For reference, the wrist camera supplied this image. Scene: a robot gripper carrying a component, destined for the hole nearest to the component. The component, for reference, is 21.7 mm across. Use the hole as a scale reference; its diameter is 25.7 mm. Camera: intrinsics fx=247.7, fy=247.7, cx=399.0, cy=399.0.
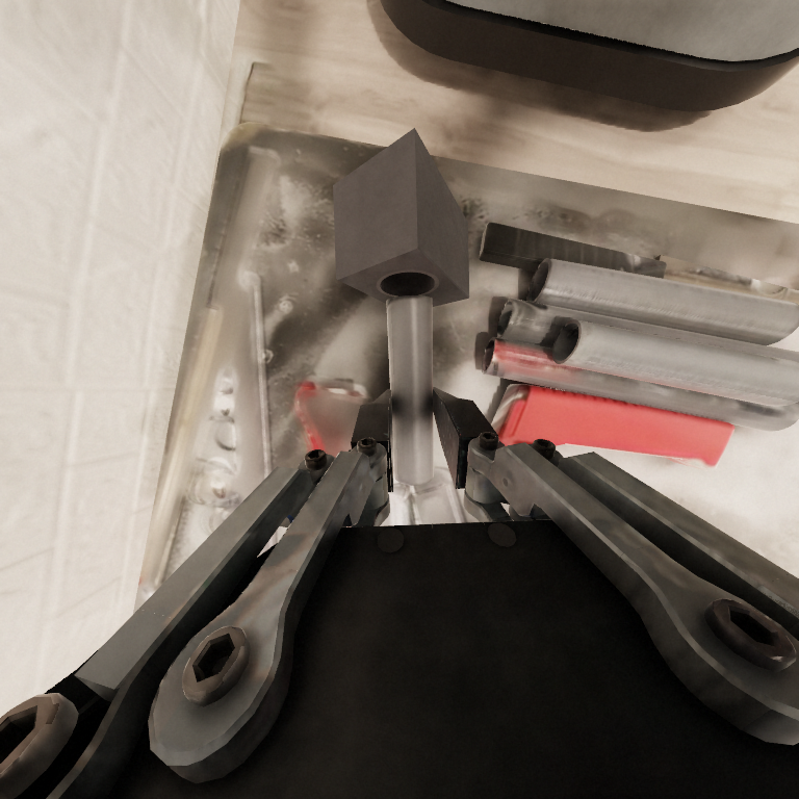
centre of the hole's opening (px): [407, 285]
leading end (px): [409, 300]
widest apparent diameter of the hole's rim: 55 px
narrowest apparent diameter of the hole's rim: 24 px
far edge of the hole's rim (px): [407, 296]
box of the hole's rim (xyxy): [380, 272, 435, 296]
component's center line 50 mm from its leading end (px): [411, 402]
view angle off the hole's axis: 66.6°
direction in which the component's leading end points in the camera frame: [-0.04, -0.98, -0.21]
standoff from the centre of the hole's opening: 6.1 mm
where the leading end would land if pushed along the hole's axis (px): [408, 287]
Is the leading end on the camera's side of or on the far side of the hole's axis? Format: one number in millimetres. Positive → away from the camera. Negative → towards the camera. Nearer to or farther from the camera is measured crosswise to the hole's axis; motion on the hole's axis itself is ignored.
1.9
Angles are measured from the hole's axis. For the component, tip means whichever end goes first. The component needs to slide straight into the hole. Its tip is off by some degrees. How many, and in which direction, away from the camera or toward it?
10.7 degrees, toward the camera.
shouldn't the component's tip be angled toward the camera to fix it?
no
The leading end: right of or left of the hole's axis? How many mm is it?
right, 0.6 mm
